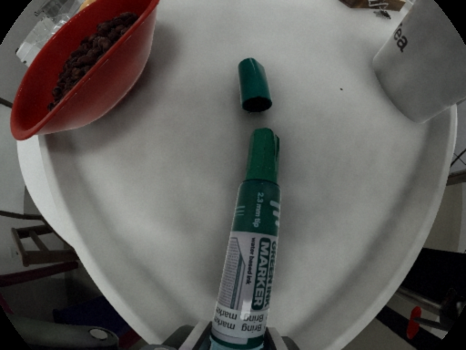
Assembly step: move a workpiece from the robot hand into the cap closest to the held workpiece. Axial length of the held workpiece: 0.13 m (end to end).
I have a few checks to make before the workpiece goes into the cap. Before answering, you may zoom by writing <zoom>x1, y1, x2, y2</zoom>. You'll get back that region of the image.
<zoom>170, 60, 370, 260</zoom>
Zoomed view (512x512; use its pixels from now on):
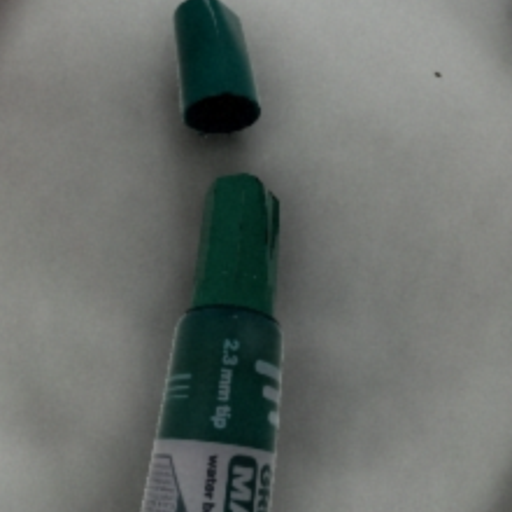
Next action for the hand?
Swing the workpiece's tail end 9.5 degrees right and 15.5 degrees away from the camera, pivoting on its leading end. Shift the workpiece 2.5 mm left. Then guide it straight in.
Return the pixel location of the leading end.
[243, 196]
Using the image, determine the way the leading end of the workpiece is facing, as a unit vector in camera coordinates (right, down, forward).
[0.16, -0.91, 0.39]
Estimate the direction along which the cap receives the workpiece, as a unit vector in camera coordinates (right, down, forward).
[-0.06, -0.98, 0.18]
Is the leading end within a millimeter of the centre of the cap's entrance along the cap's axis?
No
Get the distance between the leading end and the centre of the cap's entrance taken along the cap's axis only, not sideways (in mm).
20.1 mm
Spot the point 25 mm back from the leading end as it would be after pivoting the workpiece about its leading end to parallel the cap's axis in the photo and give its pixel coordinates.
[255, 315]
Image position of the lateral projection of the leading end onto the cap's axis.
[231, 197]
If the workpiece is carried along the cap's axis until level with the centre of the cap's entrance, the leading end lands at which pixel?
[232, 114]
